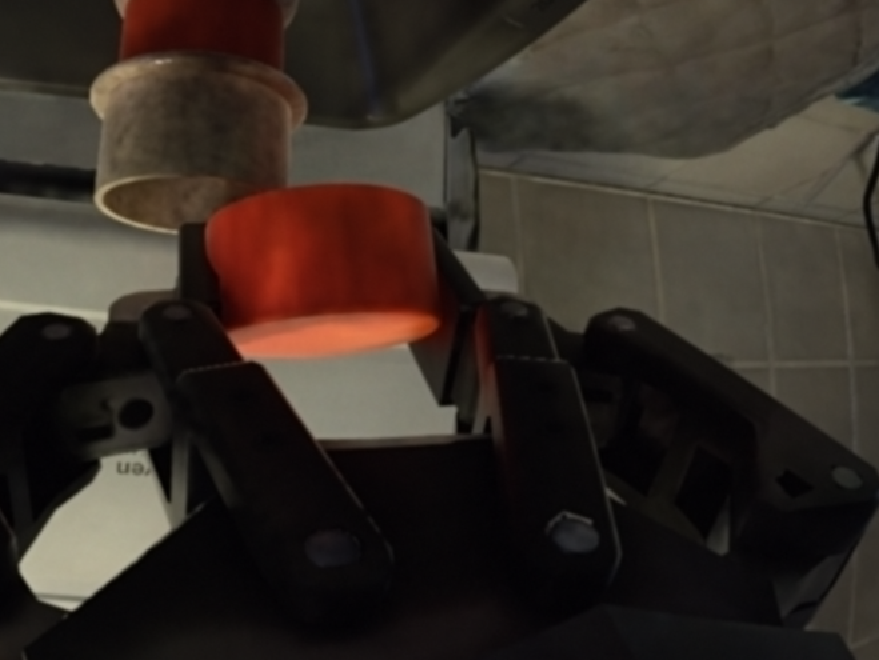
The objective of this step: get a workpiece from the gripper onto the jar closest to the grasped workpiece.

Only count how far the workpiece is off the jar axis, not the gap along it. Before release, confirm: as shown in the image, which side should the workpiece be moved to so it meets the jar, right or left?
Left
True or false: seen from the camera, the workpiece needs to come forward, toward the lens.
False
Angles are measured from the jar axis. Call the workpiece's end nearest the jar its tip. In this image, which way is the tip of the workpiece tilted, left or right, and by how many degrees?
Left, 5.1 degrees
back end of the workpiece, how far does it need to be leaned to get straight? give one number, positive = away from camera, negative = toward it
+1.6°
